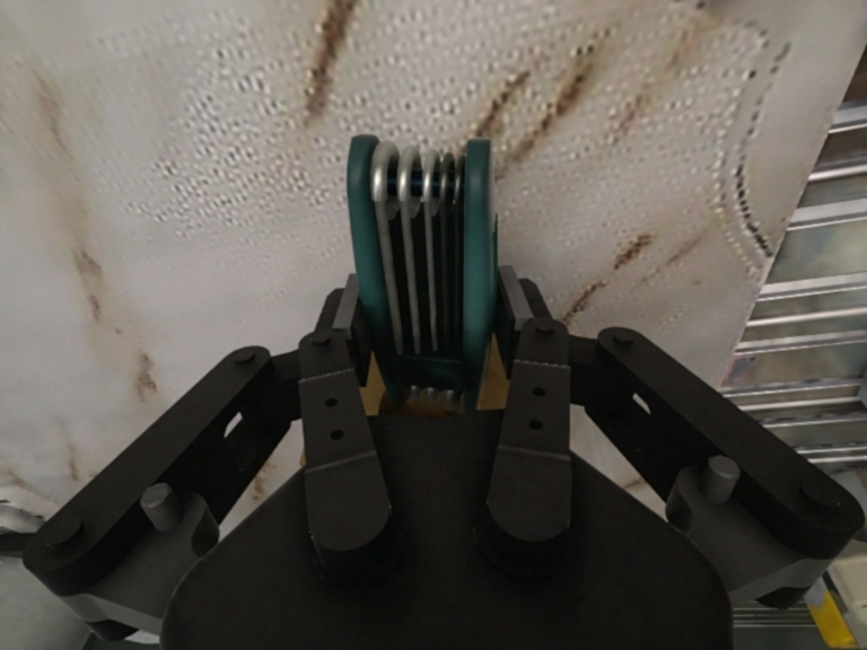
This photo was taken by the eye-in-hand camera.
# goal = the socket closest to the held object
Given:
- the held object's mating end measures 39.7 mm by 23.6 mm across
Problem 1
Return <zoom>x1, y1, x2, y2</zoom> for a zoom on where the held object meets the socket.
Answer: <zoom>170, 140, 620, 590</zoom>
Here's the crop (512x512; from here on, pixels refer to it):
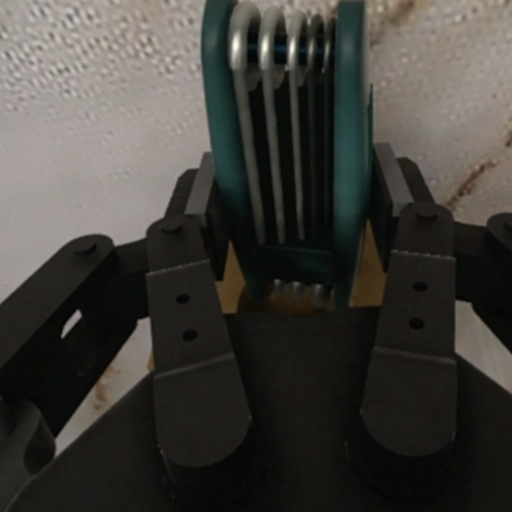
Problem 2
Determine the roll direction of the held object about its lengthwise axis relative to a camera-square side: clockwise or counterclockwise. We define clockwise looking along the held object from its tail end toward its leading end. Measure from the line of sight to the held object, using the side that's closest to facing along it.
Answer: clockwise
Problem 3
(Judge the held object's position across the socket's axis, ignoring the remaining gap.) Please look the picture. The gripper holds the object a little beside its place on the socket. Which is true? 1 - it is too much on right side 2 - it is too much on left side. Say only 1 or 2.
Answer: 1
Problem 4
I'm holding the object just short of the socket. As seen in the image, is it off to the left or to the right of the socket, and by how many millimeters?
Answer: To the right, 4.4 mm
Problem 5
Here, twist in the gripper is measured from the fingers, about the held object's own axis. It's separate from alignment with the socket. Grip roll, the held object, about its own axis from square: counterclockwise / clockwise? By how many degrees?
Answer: 12° clockwise
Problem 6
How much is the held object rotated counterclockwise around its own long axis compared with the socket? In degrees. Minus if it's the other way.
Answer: -8
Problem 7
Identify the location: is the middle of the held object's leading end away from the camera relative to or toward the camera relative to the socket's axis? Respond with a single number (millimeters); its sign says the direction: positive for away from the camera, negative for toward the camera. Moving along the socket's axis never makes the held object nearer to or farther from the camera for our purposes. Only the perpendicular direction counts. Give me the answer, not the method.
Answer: 0.2
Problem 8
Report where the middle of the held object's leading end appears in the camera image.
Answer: (303, 293)
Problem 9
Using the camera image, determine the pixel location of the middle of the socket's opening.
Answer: (294, 312)
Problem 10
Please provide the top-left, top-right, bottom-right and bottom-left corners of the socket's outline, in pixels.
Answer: (240, 282), (351, 281), (354, 347), (231, 347)
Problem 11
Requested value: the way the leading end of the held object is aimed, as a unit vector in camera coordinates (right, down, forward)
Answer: [0.04, 0.69, 0.73]
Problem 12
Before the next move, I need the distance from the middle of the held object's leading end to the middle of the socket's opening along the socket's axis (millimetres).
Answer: 11.9
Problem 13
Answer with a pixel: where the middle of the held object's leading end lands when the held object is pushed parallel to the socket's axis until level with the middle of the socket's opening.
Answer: (305, 311)
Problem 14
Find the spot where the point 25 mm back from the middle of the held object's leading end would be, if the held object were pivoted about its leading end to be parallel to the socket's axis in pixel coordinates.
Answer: (300, 251)
